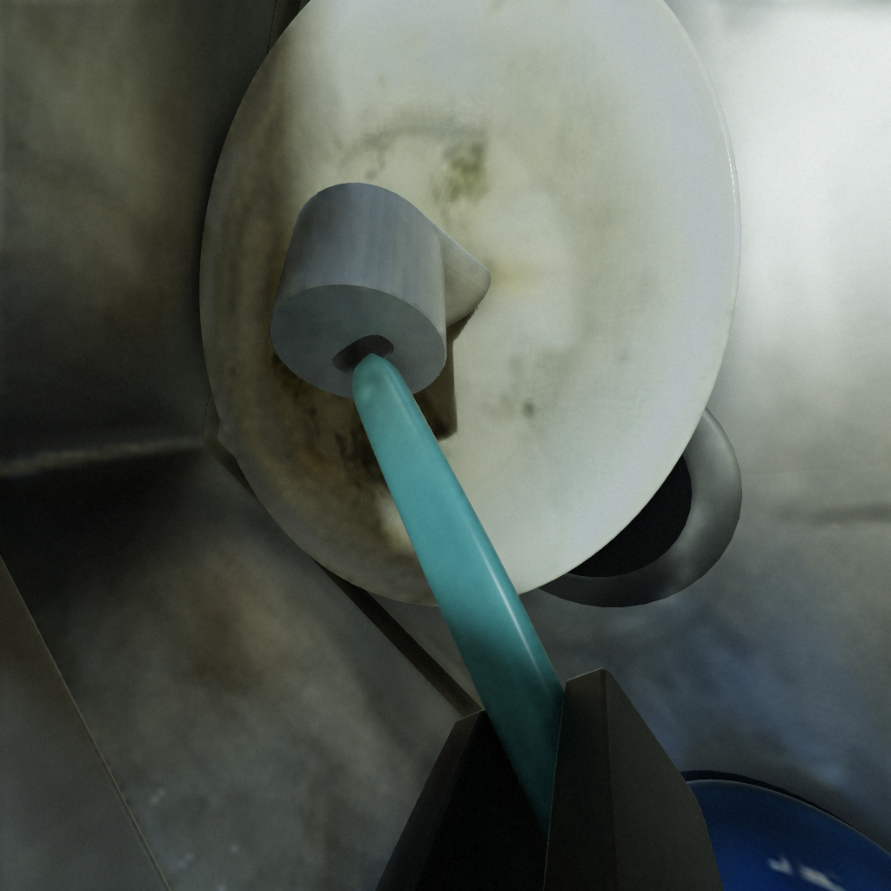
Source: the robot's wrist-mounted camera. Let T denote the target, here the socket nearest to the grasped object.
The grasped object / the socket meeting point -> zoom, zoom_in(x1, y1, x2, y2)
zoom_in(210, 240, 560, 590)
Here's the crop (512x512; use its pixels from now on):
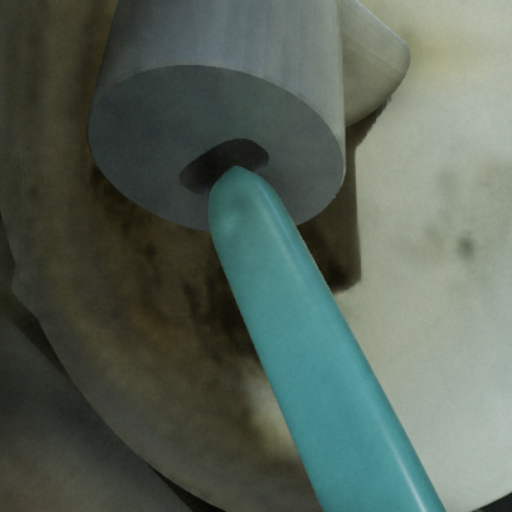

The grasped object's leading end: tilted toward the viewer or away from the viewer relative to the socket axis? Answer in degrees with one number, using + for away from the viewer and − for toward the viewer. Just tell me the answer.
9

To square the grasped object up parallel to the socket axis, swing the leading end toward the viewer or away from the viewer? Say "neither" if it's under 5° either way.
toward

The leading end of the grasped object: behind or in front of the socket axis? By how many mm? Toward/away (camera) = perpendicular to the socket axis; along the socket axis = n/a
in front, 0.5 mm

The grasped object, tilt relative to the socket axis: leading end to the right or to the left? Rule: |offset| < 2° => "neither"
left

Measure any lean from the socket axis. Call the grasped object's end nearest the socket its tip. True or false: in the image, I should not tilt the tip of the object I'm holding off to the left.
True

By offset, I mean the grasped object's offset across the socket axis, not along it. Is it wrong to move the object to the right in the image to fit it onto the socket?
Yes

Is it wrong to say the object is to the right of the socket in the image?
No

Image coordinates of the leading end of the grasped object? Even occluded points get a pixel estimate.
[225, 178]

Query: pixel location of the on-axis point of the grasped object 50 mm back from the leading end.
[342, 426]

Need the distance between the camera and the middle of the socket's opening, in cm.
9.4 cm

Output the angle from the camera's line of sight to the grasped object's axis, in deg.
48°

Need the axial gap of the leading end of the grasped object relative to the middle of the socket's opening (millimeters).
2.4 mm

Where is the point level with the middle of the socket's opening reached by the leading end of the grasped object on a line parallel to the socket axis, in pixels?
[226, 168]
